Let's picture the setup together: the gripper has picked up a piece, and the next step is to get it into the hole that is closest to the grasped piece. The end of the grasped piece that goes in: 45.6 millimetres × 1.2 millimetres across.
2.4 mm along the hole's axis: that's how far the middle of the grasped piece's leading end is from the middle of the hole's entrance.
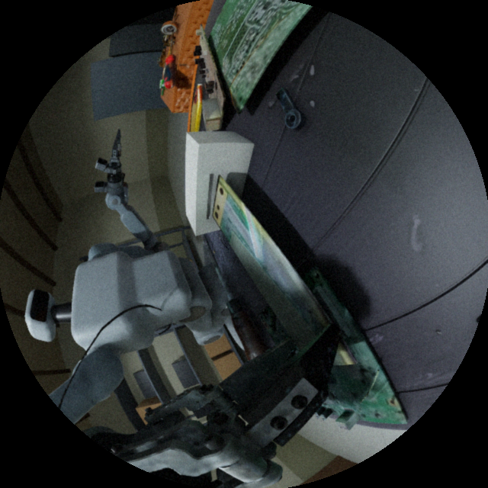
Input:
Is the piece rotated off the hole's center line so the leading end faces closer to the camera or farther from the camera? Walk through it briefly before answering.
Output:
Leading end at [215, 196]
50 mm back along its center line: [246, 241]
If it were straight, that would be at [244, 239]
The difference has a component of 3.7 px farther from the camera
At about 0.75 px/mm, that's 3.7 / 0.75 = 4.9 mm
Its tail end leans asin(4.9 / 50) = 6° that way, so its leading end points closer to the camera
Answer: Closer
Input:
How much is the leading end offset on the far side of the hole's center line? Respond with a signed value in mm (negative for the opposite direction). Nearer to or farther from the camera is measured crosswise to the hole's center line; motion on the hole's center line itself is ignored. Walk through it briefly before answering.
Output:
Leading end at [215, 196], hole at [209, 198]
Gap along the axis ≈ 2.4 mm
Pushed straight in, it lands at [214, 195]
Its miss has a component of 0.2 px closer to the camera
Scale that way ≈ 0.87 px/mm
Offset = 0.2 / 0.87 = 0.2 mm
Answer: -0.2
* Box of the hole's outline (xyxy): [206, 173, 214, 219]
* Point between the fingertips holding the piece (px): [312, 333]
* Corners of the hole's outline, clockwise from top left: [210, 173], [214, 173], [209, 218], [206, 219]
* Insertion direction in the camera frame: [-0.48, -0.73, 0.49]
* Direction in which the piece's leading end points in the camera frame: [-0.52, -0.76, 0.40]
